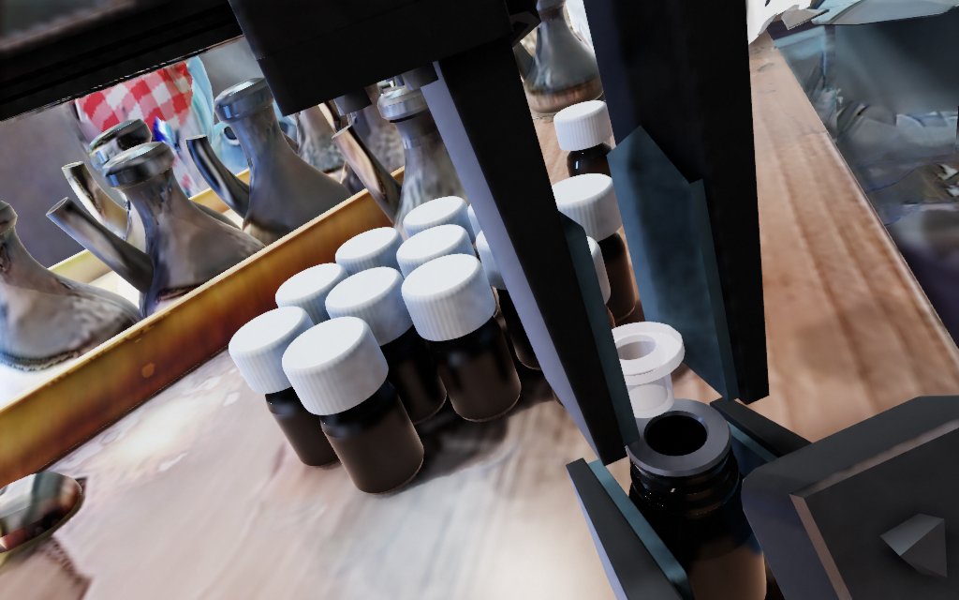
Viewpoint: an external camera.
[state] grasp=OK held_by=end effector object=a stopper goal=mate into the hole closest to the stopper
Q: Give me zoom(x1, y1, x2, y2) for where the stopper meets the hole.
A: zoom(540, 290, 750, 500)
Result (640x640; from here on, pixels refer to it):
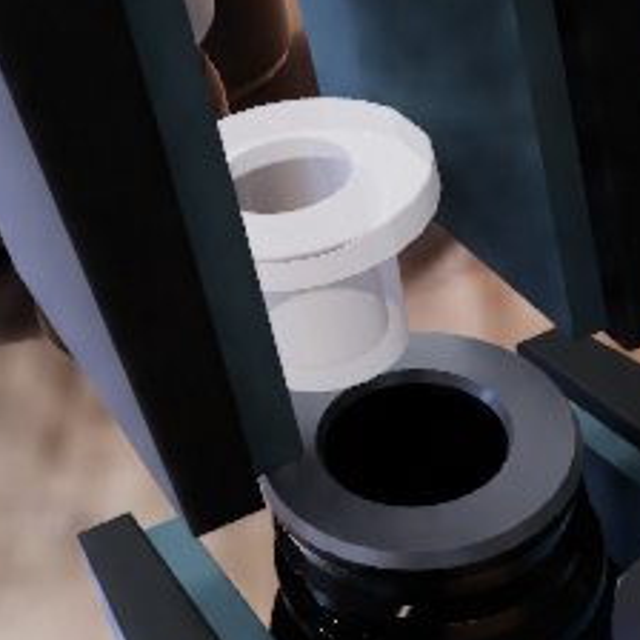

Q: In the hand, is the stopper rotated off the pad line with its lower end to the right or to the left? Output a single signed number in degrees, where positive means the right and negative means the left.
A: 0

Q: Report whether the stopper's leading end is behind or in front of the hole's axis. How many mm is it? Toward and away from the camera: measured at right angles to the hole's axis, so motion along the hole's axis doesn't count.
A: 3.6 mm behind

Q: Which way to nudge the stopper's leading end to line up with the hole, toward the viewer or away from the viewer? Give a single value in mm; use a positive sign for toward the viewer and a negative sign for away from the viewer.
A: +3.6

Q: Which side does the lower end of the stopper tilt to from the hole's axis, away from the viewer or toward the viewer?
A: Toward

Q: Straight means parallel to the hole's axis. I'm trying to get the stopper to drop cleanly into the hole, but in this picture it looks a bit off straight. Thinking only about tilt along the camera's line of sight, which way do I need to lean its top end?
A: Toward the camera

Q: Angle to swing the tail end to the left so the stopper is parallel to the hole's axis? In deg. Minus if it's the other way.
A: -1

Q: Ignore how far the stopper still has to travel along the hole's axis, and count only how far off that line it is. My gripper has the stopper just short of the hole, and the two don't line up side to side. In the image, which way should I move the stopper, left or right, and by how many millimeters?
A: Right, 3.8 mm

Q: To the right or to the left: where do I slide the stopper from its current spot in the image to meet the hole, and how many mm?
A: To the right, 3.8 mm

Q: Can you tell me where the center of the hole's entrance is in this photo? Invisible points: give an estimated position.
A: (412, 435)

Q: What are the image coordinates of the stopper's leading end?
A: (326, 340)

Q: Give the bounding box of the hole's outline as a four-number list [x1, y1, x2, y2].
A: [320, 372, 508, 502]

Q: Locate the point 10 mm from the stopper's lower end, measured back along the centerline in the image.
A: (292, 207)

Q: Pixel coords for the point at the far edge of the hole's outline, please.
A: (398, 374)

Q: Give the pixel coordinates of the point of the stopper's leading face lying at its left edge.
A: (244, 354)

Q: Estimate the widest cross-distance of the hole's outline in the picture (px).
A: 188

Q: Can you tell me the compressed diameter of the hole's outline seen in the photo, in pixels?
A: 128

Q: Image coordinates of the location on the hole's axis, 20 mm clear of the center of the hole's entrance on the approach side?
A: (360, 175)

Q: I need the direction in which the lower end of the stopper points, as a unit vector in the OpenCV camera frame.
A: [0.31, 0.86, 0.40]

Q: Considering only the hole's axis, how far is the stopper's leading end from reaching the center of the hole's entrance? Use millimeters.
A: 5.3 mm

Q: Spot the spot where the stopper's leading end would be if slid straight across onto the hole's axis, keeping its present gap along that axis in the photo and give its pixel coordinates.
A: (399, 370)

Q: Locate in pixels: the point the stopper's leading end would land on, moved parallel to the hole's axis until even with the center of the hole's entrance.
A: (340, 403)

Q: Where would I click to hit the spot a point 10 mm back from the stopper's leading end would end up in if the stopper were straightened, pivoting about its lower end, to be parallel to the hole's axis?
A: (298, 213)
